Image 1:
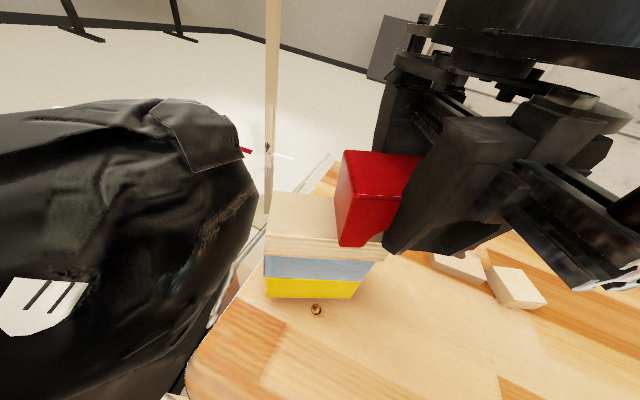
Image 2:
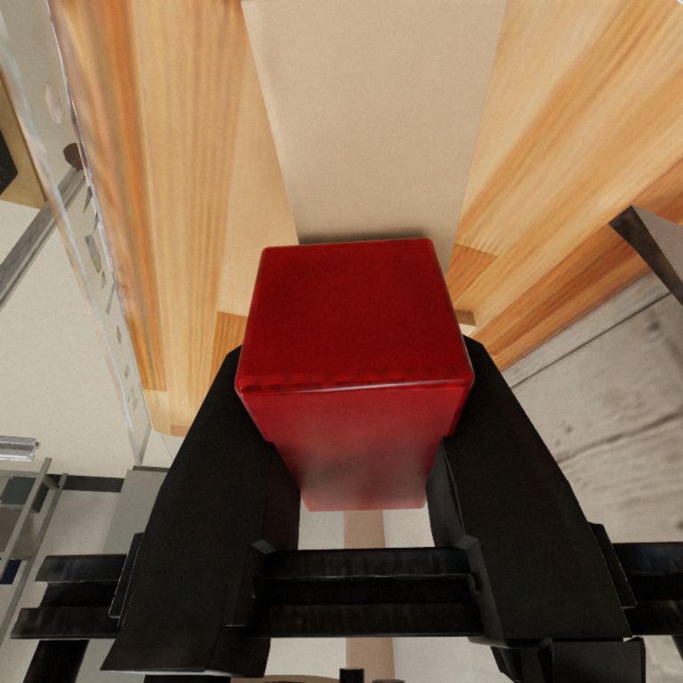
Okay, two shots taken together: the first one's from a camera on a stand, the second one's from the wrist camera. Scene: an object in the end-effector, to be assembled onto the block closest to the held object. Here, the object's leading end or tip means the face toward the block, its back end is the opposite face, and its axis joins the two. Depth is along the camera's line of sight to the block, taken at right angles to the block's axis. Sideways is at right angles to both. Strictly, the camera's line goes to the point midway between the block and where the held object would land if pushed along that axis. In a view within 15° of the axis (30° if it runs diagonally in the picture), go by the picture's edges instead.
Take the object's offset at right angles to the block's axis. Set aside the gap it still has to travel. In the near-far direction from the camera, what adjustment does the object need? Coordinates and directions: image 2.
Move it nearer the camera.
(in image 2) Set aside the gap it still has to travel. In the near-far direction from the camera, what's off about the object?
It's too far from the camera.
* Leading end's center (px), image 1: [397, 223]
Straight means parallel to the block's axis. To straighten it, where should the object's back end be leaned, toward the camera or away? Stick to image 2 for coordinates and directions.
It should be leaned away from the camera.
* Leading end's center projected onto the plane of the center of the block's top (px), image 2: [353, 329]
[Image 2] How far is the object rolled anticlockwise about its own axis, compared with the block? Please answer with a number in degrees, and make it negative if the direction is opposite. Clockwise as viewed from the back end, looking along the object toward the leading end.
-1
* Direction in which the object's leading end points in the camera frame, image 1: [-0.10, 0.73, 0.68]
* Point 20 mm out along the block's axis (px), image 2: [386, 313]
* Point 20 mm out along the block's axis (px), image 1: [341, 184]
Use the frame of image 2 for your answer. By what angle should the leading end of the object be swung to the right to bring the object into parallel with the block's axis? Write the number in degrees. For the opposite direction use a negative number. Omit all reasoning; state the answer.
0
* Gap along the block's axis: 5.1 mm
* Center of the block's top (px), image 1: [331, 215]
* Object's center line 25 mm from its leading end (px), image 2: [358, 447]
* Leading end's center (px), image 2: [354, 346]
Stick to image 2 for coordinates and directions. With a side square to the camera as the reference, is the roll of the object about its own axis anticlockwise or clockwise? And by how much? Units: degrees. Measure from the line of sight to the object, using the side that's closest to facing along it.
Anticlockwise, 2°
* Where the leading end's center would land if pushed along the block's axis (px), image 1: [392, 230]
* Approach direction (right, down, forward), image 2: [-0.02, -0.83, 0.56]
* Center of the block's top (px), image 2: [376, 222]
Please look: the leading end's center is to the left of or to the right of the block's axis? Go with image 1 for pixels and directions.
Right
